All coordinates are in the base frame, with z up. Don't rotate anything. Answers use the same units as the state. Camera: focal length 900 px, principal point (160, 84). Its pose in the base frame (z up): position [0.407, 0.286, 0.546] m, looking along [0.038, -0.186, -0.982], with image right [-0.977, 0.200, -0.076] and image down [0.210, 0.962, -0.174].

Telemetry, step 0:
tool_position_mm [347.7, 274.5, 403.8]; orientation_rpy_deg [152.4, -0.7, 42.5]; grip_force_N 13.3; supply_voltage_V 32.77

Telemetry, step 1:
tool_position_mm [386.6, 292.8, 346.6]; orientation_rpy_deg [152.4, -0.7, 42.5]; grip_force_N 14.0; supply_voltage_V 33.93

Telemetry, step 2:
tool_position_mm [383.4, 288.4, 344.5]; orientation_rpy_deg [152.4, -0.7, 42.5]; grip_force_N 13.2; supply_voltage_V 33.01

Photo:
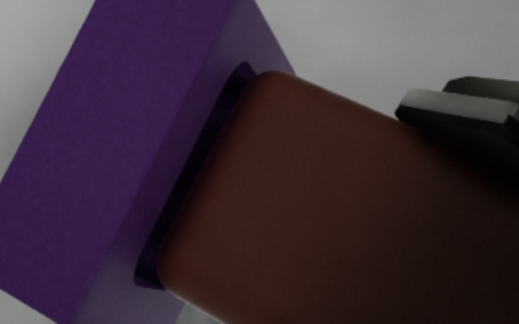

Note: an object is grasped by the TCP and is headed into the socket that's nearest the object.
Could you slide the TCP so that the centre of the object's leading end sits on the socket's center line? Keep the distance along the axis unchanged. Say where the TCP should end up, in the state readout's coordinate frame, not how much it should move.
[384.0, 289.8, 342.8]
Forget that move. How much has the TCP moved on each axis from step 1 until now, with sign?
[-3.2, -4.4, -2.1]
